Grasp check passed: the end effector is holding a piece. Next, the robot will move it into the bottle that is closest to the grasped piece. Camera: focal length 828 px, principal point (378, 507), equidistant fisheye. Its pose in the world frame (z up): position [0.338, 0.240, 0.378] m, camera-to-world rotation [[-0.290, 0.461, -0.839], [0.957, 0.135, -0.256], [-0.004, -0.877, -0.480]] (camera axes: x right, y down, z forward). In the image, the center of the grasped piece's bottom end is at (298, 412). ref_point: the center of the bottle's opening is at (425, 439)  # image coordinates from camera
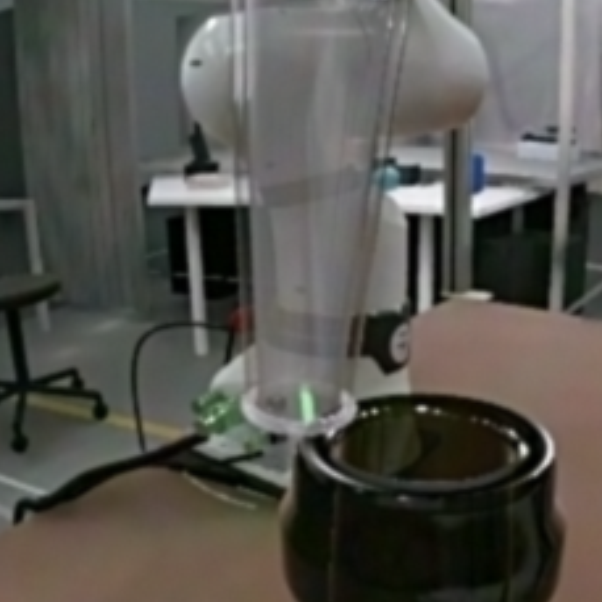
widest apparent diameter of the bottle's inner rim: 184 px
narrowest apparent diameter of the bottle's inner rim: 75 px
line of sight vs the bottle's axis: 66°
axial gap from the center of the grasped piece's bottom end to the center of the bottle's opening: 3.6 mm
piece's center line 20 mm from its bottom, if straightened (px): (291, 226)
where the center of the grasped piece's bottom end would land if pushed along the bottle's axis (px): (300, 443)
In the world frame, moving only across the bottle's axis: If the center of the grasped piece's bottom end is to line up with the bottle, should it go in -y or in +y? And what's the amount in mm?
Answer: 12.8 mm +y
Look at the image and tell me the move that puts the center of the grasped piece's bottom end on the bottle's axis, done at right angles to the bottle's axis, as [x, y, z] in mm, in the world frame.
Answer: [-4.8, 12.8, 0.0]
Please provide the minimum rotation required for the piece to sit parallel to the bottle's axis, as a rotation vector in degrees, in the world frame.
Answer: [5, -1, 0]
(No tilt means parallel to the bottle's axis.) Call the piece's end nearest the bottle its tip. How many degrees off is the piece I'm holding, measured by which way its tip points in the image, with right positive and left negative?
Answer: -5°
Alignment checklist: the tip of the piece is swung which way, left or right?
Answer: left
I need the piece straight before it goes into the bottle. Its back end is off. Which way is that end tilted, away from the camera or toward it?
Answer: Toward the camera.
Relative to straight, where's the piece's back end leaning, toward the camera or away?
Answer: It's leaning toward the camera.
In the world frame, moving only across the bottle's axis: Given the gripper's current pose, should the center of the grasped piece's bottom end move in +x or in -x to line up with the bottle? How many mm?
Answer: 4.8 mm -x
